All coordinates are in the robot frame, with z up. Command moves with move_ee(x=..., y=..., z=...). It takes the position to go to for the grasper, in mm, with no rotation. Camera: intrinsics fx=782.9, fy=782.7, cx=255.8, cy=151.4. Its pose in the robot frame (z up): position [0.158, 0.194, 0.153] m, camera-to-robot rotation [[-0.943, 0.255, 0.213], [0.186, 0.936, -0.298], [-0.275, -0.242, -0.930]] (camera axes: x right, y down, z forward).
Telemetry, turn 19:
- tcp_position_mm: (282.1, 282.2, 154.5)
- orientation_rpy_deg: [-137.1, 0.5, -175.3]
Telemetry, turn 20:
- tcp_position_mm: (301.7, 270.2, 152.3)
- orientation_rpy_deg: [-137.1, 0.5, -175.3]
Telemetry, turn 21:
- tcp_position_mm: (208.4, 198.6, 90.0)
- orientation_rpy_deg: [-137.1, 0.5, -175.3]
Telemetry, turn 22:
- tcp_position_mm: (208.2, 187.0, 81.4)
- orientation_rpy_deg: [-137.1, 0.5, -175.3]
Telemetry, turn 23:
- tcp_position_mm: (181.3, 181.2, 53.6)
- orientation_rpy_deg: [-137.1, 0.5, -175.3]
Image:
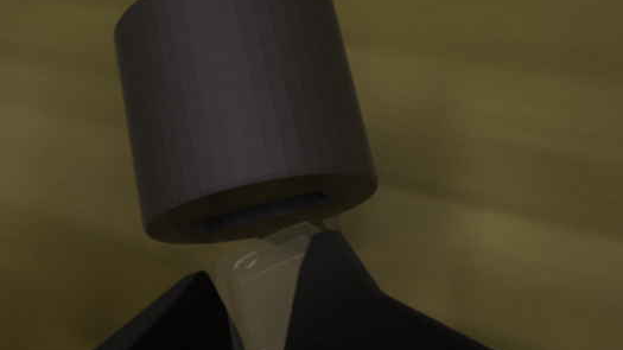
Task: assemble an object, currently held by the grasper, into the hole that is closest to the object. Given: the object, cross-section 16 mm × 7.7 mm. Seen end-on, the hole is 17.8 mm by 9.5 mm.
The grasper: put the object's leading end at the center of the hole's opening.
move_ee(x=180.5, y=177.2, z=57.2)
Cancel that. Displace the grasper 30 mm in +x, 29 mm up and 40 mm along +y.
move_ee(x=211.3, y=221.2, z=82.6)
